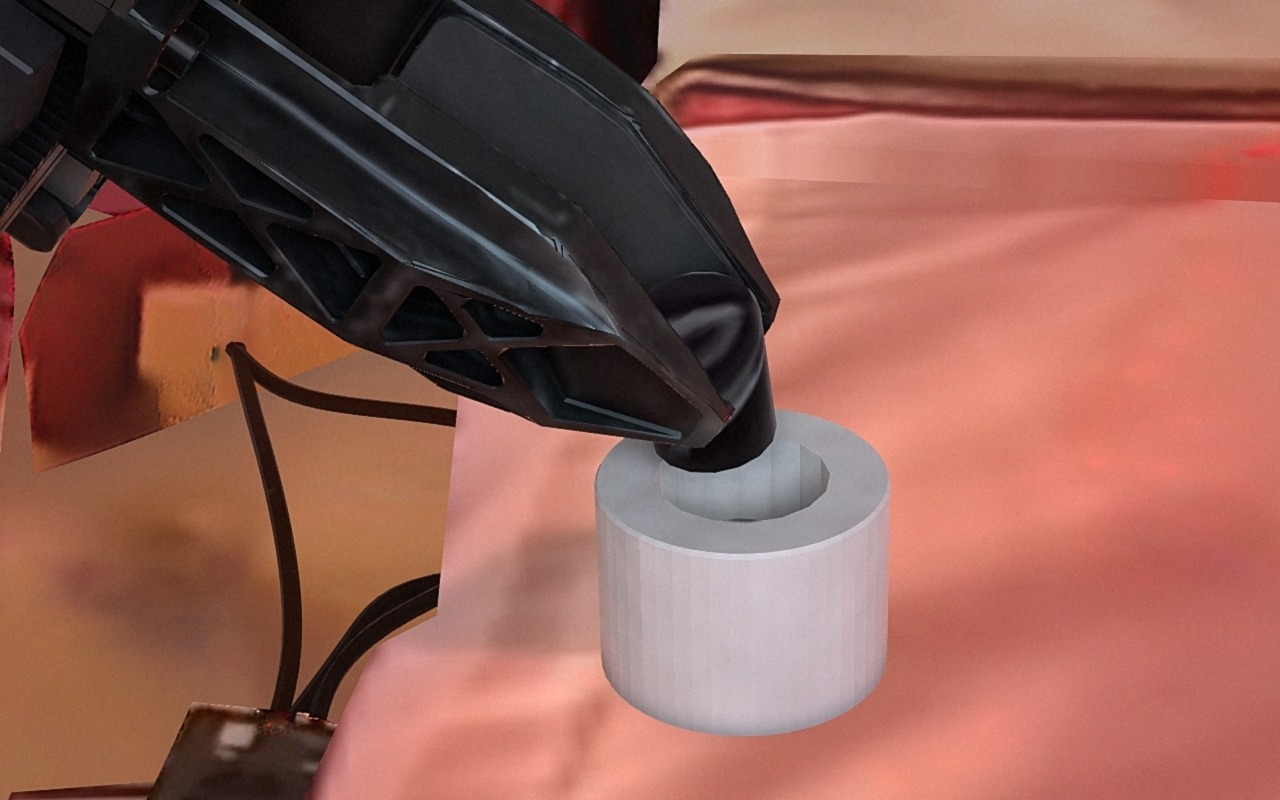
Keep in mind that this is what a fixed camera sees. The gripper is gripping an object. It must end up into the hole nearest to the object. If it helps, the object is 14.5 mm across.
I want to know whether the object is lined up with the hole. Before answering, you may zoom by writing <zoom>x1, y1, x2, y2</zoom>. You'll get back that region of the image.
<zoom>510, 110, 970, 570</zoom>
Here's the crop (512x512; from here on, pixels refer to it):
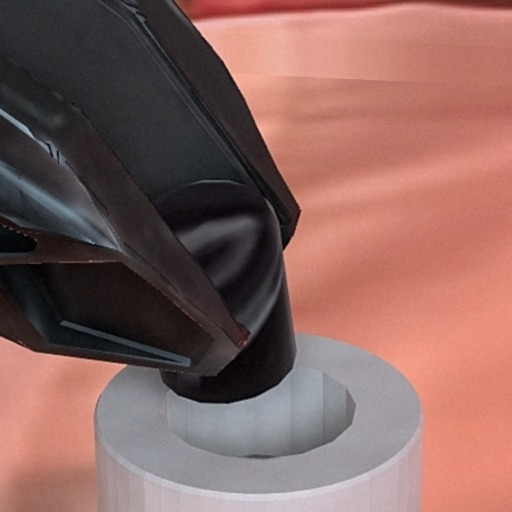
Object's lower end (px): (227, 358)
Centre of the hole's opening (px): (258, 408)
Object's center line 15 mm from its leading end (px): (209, 246)
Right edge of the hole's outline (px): (356, 407)
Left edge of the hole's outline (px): (160, 409)
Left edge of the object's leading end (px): (157, 365)
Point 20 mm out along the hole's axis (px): (256, 240)
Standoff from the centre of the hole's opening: 5.5 mm
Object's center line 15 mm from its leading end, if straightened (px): (225, 231)
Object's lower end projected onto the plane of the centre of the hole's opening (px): (227, 403)
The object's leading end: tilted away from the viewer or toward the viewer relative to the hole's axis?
Away
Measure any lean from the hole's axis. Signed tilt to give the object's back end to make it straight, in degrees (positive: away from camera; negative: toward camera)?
+10°
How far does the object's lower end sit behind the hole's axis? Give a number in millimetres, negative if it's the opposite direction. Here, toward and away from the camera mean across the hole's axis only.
1.0
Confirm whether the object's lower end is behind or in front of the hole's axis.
Behind
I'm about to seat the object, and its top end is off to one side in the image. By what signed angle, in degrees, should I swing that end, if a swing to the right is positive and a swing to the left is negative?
6°
